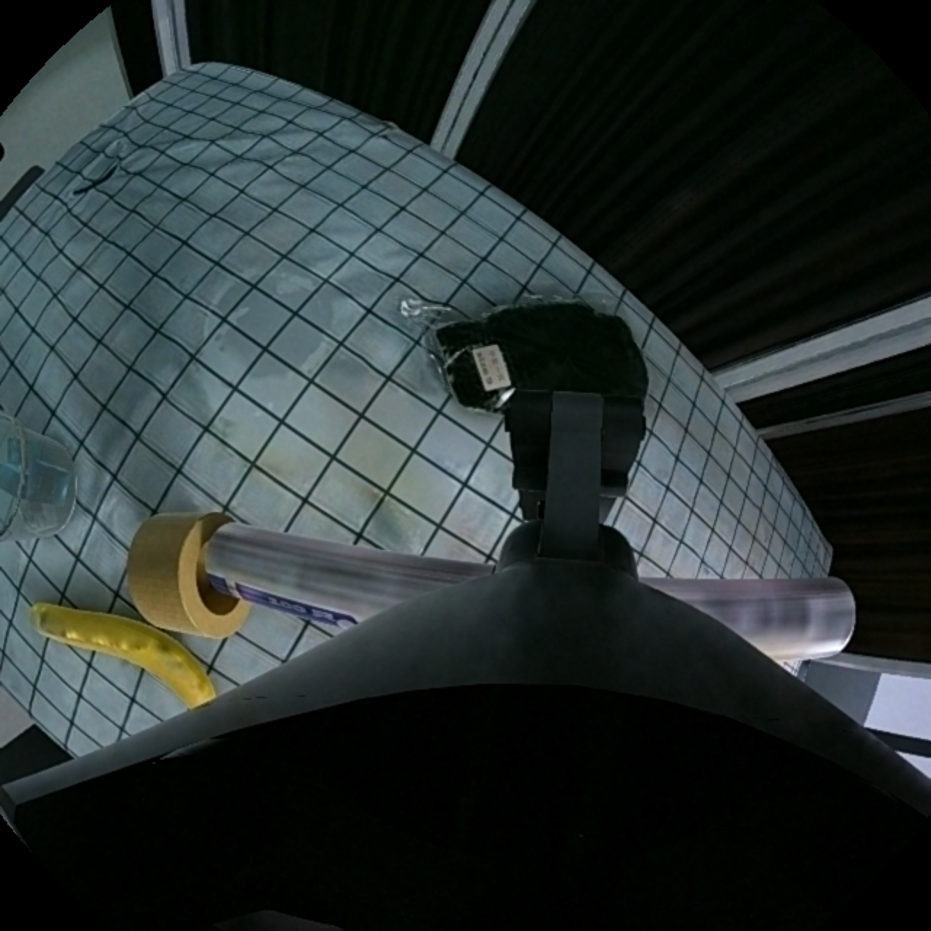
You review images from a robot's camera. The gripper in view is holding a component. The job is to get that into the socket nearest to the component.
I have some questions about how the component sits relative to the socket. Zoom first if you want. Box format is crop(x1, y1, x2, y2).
crop(190, 410, 480, 700)
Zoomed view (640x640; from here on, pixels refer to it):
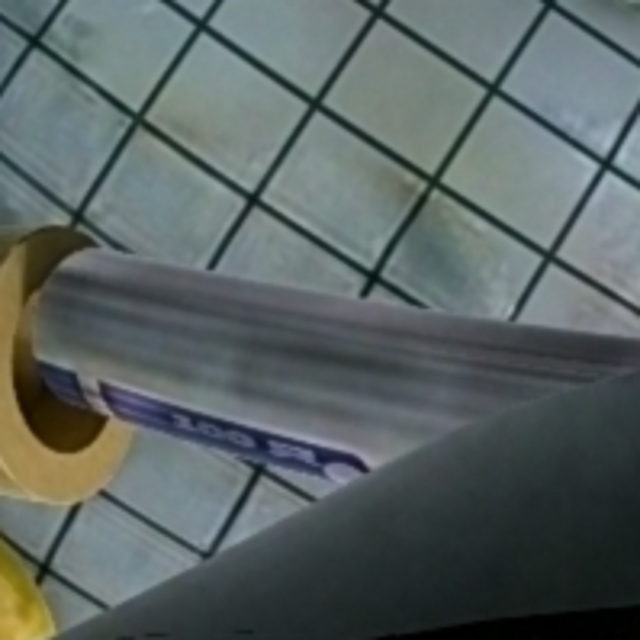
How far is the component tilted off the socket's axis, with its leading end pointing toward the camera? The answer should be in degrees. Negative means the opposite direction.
-6.5
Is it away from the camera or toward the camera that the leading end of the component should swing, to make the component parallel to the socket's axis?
Toward
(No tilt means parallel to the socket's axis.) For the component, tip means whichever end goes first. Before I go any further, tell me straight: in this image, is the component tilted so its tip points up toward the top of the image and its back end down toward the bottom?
Yes
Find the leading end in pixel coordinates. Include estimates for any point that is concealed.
(82, 324)
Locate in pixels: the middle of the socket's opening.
(68, 365)
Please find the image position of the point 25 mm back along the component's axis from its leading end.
(157, 345)
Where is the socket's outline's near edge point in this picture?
(11, 364)
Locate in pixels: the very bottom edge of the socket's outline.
(70, 454)
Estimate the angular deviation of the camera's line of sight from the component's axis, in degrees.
46.0
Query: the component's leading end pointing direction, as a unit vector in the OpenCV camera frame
[-0.98, -0.07, 0.21]
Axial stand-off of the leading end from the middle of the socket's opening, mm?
4 mm
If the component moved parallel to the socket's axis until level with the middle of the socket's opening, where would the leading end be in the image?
(70, 324)
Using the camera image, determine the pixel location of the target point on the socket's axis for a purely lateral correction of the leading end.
(80, 366)
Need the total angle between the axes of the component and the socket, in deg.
11.6
